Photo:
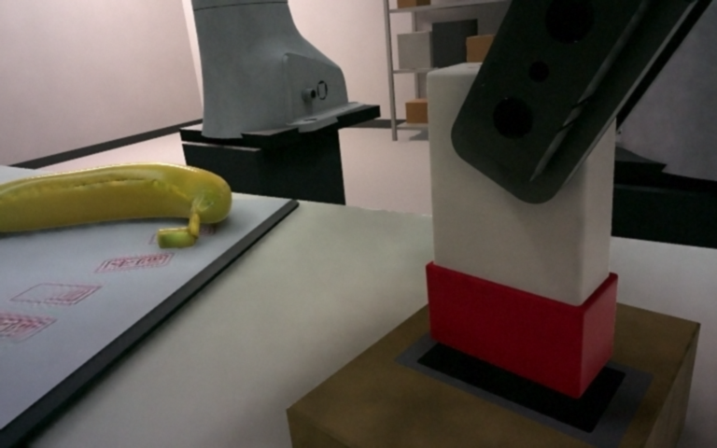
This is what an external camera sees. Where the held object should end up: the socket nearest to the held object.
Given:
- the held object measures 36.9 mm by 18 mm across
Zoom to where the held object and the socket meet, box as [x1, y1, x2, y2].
[290, 78, 660, 448]
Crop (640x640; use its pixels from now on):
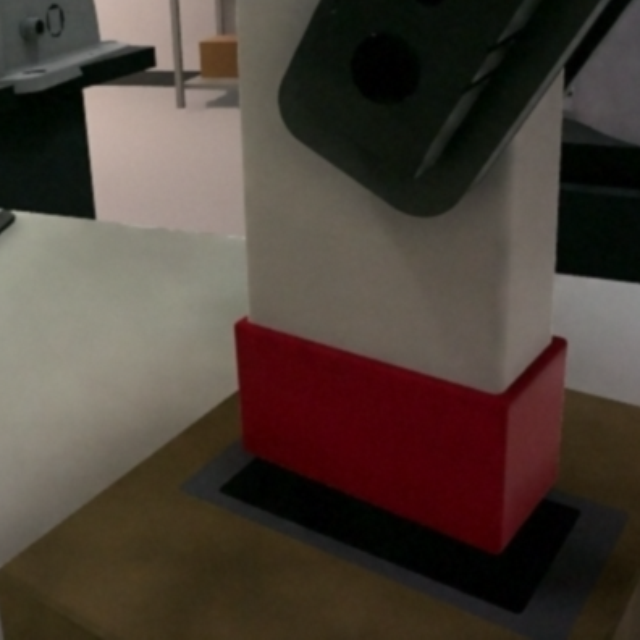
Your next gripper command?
Roll the held object 3.2° anticlockwise, as seen from its tail end. Then guide it straight in.
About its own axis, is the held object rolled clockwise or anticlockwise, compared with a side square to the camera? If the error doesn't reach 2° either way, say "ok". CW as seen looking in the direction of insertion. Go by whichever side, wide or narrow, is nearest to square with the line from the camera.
clockwise
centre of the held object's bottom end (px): (390, 465)
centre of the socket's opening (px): (391, 500)
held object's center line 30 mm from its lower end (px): (390, 261)
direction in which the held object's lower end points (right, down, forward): [0.11, 0.92, 0.37]
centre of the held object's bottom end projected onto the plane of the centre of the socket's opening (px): (390, 499)
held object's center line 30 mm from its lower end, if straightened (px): (394, 258)
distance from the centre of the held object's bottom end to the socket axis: 0.3 mm
